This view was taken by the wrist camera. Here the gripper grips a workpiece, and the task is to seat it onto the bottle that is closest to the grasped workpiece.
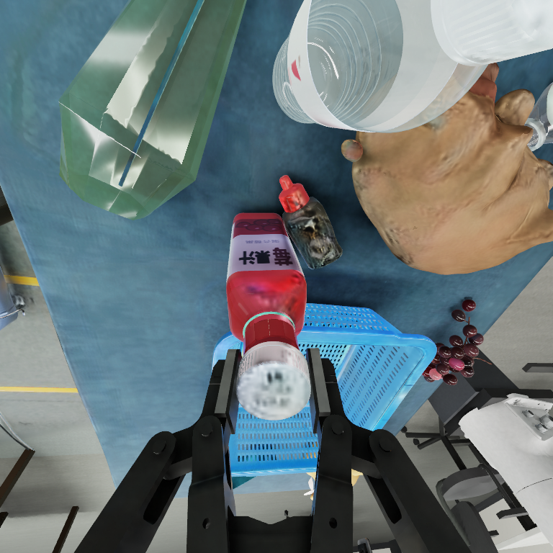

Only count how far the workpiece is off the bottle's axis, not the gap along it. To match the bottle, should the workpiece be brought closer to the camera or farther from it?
Closer
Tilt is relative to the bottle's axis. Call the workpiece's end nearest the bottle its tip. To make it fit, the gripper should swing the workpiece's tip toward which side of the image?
Left
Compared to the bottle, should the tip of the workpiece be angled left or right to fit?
Left.
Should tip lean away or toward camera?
toward
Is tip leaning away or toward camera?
away
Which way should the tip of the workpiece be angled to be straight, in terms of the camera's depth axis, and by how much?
Toward the camera, 14°
